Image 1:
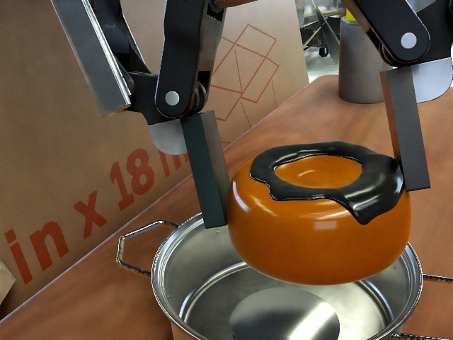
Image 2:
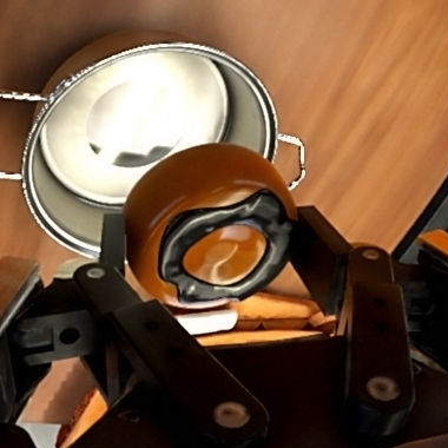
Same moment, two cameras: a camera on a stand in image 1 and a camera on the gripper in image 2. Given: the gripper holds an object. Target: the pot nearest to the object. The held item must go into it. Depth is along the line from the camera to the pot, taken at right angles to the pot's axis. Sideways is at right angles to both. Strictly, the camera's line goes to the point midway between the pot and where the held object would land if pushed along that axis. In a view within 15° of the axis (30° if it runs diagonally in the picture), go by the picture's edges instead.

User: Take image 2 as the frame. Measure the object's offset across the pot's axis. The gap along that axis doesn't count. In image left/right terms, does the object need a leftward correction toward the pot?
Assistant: Yes
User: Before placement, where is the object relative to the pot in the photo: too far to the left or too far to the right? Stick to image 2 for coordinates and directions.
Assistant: It's too far to the right.
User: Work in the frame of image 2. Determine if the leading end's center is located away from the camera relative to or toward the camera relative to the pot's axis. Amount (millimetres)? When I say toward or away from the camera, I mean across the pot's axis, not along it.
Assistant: Away, 12.8 mm
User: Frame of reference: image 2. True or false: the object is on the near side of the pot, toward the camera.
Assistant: False
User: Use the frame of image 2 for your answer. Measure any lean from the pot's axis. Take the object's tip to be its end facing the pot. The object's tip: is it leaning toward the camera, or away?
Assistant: away
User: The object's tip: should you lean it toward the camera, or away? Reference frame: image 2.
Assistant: toward
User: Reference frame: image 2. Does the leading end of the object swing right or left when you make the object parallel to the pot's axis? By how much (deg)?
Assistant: Left, 1°
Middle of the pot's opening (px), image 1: [283, 259]
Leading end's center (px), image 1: [317, 238]
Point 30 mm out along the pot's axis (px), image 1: [282, 189]
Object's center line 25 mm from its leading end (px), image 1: [315, 172]
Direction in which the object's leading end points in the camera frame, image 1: [0.09, 0.91, 0.41]
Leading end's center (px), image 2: [200, 209]
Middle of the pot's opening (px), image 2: [157, 169]
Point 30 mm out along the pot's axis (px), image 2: [181, 222]
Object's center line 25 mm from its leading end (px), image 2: [222, 255]
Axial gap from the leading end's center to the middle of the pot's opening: 15.7 mm
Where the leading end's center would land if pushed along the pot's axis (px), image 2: [186, 183]
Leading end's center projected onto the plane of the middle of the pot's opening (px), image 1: [316, 274]
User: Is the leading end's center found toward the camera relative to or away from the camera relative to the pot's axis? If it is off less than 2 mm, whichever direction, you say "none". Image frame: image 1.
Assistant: Toward
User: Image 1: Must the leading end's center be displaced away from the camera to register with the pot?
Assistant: Yes
